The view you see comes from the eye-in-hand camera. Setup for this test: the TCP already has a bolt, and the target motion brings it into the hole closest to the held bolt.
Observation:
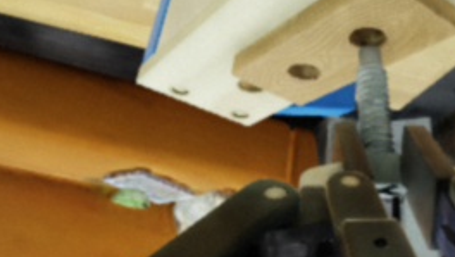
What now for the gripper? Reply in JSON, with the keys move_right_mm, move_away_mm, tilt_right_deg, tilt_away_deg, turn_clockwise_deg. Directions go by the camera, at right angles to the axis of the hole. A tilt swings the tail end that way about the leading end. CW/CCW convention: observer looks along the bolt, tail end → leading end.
{"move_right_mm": -0.7, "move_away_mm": -4.9, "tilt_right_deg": -5, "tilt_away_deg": -2, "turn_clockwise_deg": 0}
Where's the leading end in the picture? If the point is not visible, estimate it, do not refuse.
(369, 50)
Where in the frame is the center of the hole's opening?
(367, 38)
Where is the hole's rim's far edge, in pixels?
(367, 48)
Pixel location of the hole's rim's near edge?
(367, 28)
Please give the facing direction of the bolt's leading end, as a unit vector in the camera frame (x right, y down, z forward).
[0.02, -0.87, 0.50]
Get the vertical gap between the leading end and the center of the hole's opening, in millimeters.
2.0
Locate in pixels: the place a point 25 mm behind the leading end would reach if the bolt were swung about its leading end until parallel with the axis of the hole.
(368, 111)
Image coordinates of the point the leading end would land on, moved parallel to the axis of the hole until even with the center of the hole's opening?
(369, 46)
